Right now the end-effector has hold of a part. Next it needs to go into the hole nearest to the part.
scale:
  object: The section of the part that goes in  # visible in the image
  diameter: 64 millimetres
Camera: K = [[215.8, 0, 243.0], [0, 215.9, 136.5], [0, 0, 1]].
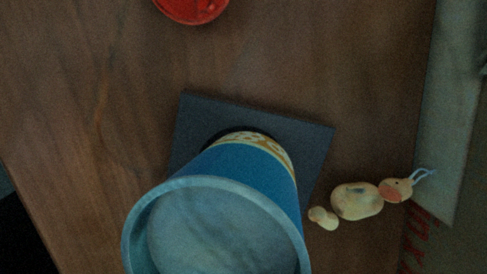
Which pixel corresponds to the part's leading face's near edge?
[238, 131]

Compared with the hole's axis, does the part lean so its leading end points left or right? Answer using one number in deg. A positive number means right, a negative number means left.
14

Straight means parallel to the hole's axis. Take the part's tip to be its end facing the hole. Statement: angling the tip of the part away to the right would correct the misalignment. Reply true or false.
false

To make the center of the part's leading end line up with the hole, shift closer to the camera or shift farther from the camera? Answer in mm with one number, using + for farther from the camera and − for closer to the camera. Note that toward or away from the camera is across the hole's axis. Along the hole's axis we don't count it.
-1.8

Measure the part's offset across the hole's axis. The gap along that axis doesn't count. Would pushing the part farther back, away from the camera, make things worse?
Yes

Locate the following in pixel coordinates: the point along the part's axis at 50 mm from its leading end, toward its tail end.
[228, 220]

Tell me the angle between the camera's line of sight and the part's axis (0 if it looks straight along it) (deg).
25 degrees

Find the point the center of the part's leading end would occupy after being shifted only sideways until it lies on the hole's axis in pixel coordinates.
[242, 175]

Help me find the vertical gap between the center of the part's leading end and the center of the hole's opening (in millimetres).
9.8 mm

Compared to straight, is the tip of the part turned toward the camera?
No

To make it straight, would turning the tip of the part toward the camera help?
Yes

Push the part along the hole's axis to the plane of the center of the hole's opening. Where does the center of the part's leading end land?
[244, 170]

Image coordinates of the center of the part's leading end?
[246, 177]

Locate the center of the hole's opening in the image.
[241, 169]

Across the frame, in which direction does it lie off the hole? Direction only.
right

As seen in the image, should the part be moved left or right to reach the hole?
Left
